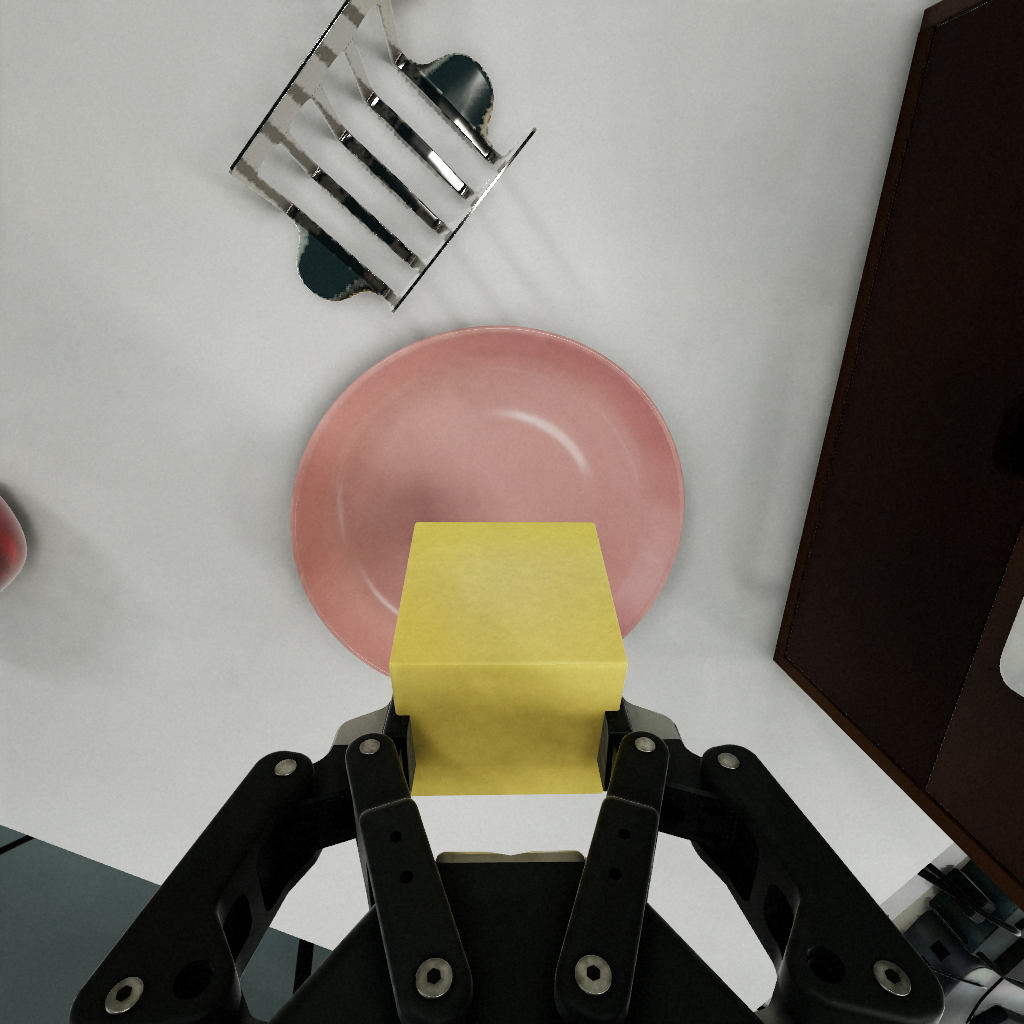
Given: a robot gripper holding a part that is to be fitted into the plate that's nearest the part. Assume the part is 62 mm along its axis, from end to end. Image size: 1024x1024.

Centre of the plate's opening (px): (498, 532)
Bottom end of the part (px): (504, 587)
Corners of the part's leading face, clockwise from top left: (414, 520), (594, 520), (580, 643), (425, 644)
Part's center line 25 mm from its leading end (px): (505, 638)
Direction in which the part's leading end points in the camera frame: [-0.03, -0.57, 0.82]
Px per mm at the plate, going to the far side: 1.8
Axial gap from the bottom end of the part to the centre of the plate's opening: 0.082 m
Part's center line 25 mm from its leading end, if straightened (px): (516, 623)
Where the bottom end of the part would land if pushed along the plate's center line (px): (477, 509)
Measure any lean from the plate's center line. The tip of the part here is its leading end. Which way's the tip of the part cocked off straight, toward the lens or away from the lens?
Toward
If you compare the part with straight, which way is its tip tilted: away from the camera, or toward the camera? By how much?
Toward the camera, 11 degrees
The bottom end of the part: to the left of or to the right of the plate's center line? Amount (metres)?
0.005 m left
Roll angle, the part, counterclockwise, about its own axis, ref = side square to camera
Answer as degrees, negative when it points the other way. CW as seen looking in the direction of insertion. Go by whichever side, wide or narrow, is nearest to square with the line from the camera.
-2
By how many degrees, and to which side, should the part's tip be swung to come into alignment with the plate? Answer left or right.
12 degrees, left
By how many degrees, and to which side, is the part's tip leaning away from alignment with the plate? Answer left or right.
12 degrees, right
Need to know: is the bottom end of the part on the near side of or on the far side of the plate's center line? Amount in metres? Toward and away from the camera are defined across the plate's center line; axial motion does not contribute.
0.016 m to the near side
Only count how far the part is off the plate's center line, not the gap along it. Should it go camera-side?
No.
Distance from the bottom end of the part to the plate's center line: 0.017 m
